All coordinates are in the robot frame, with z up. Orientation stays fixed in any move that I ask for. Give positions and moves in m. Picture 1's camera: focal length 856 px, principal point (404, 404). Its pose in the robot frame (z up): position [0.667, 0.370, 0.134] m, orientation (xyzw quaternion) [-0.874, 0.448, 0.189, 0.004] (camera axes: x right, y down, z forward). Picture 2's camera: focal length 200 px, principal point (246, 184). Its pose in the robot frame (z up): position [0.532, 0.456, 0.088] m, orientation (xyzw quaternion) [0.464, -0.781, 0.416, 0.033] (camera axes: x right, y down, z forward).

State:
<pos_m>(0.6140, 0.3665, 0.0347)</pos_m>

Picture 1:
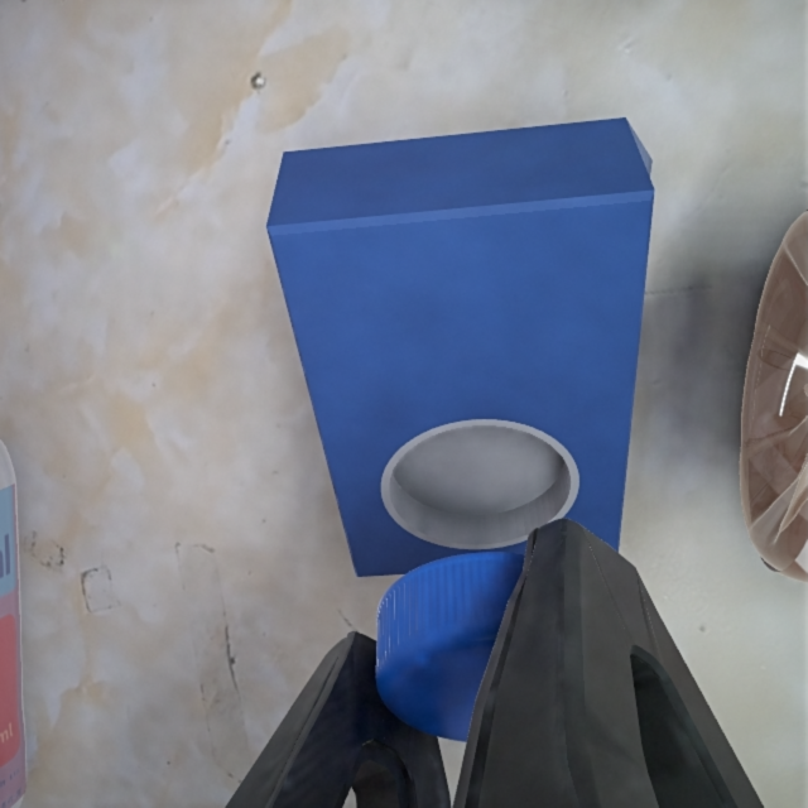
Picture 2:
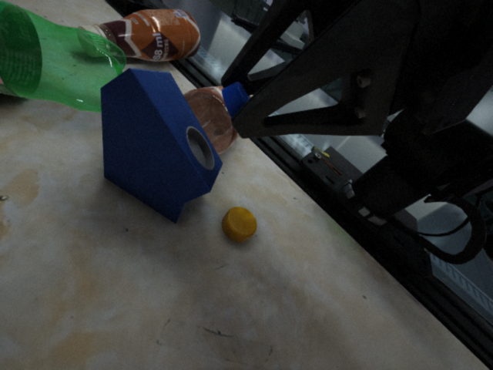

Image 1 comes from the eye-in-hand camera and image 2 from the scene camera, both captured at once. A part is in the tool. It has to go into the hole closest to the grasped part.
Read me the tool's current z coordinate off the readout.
0.0347
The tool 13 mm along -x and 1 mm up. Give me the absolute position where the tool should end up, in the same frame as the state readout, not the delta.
(0.6010, 0.3665, 0.0357)
